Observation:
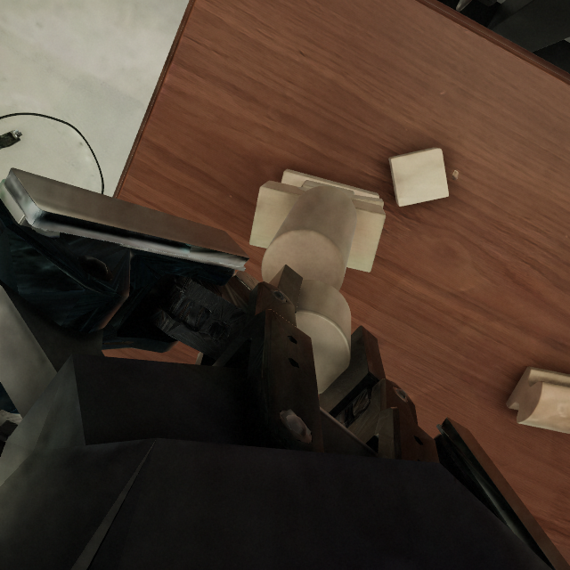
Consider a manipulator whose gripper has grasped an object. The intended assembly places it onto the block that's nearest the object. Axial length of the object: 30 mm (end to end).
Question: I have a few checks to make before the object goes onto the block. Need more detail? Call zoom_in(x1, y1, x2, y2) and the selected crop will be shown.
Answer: zoom_in(220, 150, 490, 420)
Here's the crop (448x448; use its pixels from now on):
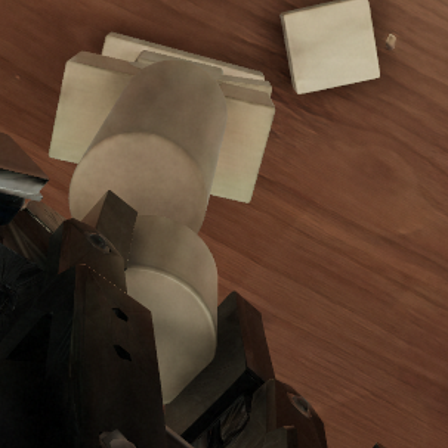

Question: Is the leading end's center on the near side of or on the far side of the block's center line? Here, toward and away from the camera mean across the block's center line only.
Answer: Far side

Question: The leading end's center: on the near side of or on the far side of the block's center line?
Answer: Far side
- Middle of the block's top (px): (137, 200)
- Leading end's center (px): (149, 277)
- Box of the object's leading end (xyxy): [83, 214, 217, 337]
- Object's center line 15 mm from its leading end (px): (143, 306)
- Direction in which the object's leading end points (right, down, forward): [0.12, -0.32, 0.94]
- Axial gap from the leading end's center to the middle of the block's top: 13.8 mm
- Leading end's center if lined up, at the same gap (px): (131, 218)
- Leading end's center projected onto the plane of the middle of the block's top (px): (153, 256)
